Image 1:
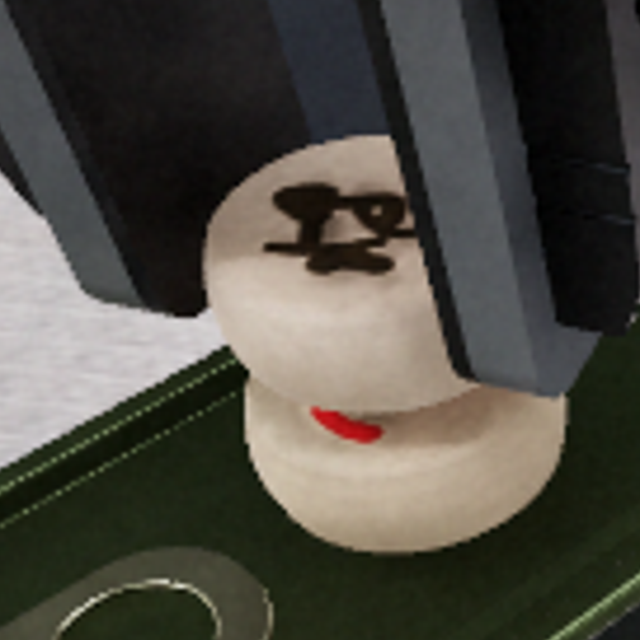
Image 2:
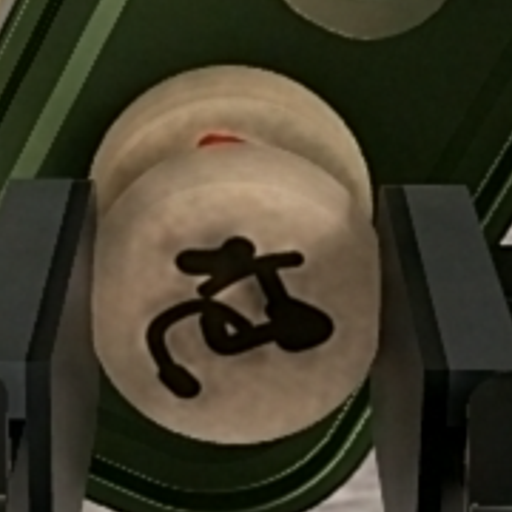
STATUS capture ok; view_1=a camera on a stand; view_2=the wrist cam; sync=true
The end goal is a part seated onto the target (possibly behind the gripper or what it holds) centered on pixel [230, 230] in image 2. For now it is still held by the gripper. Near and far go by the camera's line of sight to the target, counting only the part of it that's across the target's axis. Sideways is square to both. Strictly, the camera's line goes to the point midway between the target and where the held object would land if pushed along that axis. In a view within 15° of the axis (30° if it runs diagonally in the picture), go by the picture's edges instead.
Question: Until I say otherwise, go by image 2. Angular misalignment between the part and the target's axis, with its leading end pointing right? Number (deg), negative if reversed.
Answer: 1
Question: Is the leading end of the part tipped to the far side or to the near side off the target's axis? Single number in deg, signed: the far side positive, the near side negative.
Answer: -1
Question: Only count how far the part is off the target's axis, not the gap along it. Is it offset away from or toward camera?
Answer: Away
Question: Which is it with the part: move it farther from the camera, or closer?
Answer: Move it closer to the camera, 2.1 mm.
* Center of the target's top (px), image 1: (394, 365)
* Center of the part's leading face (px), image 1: (393, 321)
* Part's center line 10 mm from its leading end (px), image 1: (366, 216)
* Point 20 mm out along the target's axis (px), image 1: (329, 150)
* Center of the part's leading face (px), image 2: (236, 266)
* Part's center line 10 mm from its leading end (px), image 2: (236, 321)
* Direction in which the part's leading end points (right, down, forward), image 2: [0.00, -0.39, 0.92]
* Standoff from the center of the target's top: 2.7 mm
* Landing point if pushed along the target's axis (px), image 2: (235, 253)
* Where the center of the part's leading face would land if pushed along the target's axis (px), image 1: (401, 347)
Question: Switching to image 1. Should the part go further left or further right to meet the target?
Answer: left
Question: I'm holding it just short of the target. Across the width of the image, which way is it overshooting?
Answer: To the right.
